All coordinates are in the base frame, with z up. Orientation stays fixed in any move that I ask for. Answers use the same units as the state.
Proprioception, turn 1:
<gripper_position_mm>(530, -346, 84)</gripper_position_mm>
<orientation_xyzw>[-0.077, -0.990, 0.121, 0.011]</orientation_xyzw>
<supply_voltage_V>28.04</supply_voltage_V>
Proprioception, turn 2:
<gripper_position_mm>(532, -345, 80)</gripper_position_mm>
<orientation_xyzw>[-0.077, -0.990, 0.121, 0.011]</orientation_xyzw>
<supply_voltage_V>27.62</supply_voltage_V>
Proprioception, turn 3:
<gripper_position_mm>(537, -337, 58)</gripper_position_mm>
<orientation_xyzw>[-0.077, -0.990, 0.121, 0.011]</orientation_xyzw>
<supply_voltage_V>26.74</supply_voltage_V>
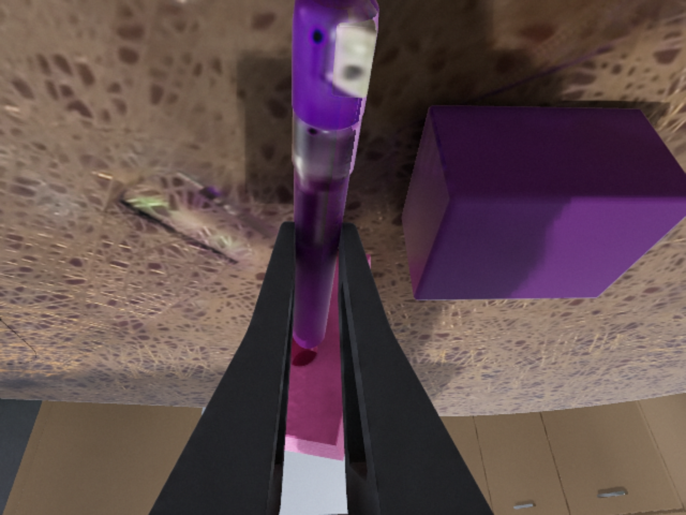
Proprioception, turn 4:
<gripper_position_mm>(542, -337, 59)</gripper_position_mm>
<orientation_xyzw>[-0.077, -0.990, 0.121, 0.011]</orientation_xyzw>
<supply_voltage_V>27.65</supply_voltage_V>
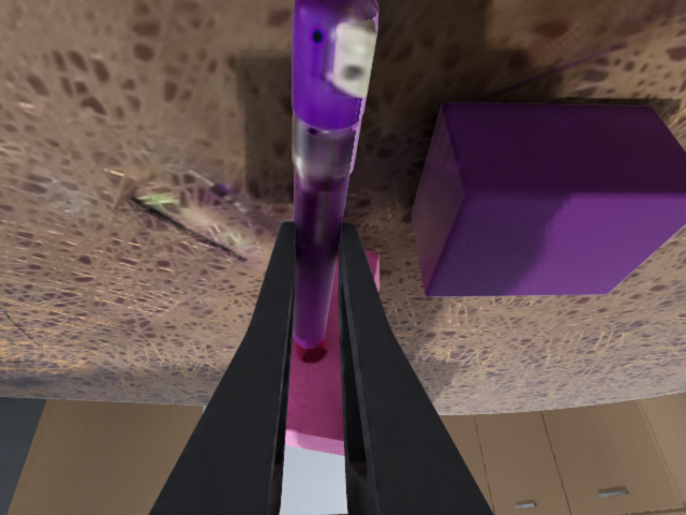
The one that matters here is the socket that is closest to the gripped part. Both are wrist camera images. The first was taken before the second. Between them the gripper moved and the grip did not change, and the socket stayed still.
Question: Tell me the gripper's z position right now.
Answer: 59

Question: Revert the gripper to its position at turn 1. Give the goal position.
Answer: (530, -346, 84)
